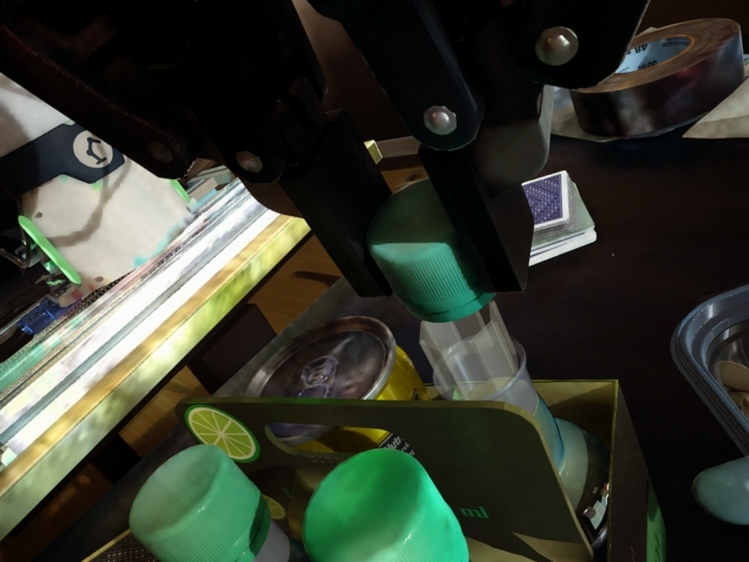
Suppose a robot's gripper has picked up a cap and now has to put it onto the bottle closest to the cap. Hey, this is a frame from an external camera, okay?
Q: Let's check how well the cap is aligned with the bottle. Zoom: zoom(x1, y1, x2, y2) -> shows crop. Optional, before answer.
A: zoom(320, 140, 590, 410)
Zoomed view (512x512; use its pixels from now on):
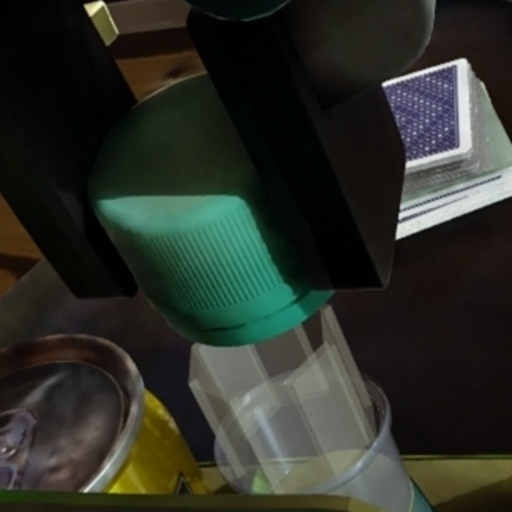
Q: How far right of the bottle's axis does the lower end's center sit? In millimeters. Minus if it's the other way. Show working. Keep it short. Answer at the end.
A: Lower end at (251, 265), bottle at (259, 344)
Gap along the axis ≈ 11.8 mm
Pushed straight on, it lands at (284, 337)
Its miss has a component of 25.8 px right
Scale that way ≈ 7.9 px/mm
Offset = 25.8 / 7.9 = 3.3 mm
Answer: 3.3
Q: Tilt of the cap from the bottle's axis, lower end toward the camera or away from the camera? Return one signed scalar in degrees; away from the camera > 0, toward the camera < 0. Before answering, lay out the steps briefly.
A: If it were straight, the cap would be seen about 59° from end-on
It's seen about 47° from end-on
Its top leans 59 - 47 = 12° toward the camera, so its lower end points away from the camera
Answer: 12
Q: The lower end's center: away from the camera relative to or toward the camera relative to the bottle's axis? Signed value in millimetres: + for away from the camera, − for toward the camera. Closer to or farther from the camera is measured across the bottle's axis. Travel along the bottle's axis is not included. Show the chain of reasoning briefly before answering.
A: Lower end at (251, 265), bottle at (259, 344)
Gap along the axis ≈ 11.8 mm
Pushed straight on, it lands at (284, 337)
Its miss has a component of 4.1 px toward the camera
Scale that way ≈ 4.53 px/mm
Offset = 4.1 / 4.53 = 0.9 mm
Answer: -0.9
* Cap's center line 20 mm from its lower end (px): (188, 148)
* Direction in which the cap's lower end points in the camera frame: [0.43, 0.64, 0.64]
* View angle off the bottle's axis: 55°
